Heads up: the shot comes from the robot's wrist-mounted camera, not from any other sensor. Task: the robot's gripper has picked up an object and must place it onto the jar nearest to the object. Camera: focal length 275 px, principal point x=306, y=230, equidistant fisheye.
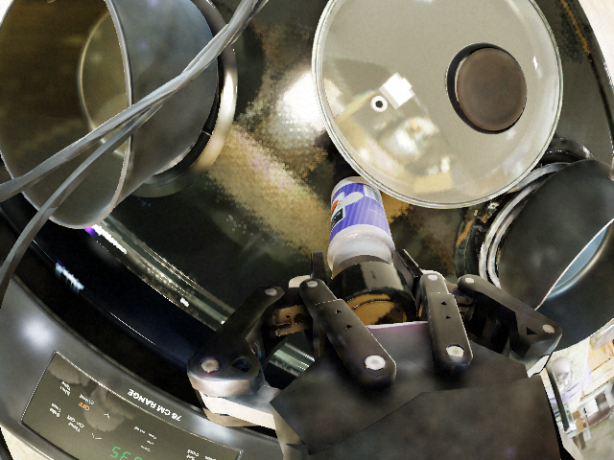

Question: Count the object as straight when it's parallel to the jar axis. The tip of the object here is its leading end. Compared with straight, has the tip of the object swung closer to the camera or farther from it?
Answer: farther
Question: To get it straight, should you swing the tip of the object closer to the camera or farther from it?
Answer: closer
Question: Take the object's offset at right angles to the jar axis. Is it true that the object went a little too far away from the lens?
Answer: No
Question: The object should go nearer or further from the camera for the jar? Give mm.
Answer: Further, 6.7 mm.
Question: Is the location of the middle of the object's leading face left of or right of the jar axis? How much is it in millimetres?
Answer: 1.2 mm right
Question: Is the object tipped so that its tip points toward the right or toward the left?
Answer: Its tip points toward the left.
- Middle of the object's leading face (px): x=366, y=295
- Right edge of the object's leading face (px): x=406, y=287
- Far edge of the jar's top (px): x=365, y=301
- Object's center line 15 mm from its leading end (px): x=371, y=315
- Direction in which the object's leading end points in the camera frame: [0.00, -0.47, 0.88]
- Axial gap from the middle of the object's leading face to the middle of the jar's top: 18.5 mm
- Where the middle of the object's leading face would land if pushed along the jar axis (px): x=365, y=271
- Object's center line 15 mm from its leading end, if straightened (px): x=368, y=317
